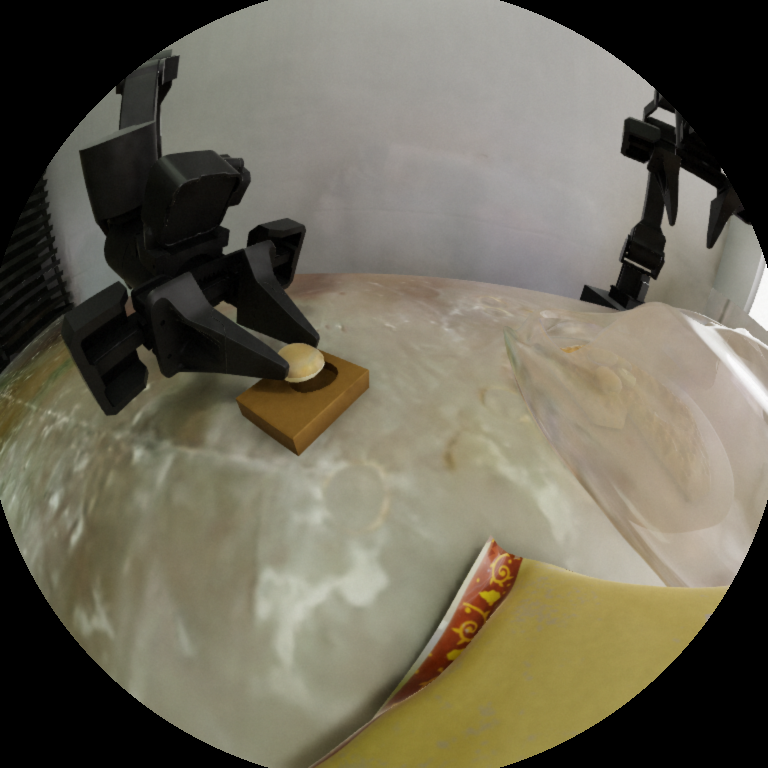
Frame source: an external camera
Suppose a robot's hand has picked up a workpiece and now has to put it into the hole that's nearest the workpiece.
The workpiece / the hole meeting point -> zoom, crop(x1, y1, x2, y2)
crop(230, 300, 380, 450)
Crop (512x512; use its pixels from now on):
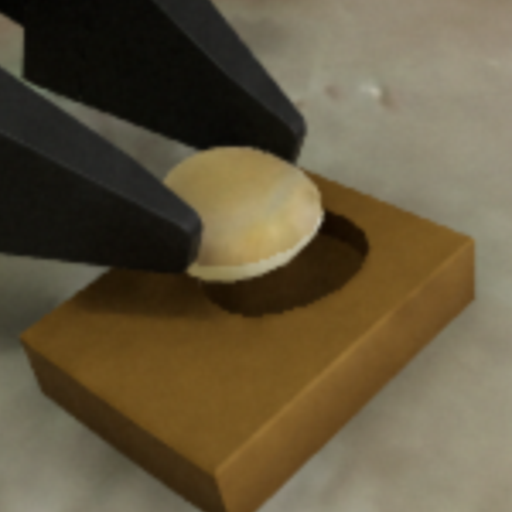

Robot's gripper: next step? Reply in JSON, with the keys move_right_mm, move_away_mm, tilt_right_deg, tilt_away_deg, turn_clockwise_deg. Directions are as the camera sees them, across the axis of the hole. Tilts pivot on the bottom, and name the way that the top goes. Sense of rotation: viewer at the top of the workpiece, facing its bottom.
{"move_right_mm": 6.1, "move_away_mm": 0.4, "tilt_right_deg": -6, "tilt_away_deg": 5, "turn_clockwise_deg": 0}
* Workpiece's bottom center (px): [236, 231]
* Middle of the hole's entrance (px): [276, 254]
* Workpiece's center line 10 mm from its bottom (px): [234, 183]
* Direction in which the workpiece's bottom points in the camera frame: [-0.17, 0.72, 0.67]
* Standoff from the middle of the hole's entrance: 6 mm
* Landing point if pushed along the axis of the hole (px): [241, 262]
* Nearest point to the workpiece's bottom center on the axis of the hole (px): [272, 223]
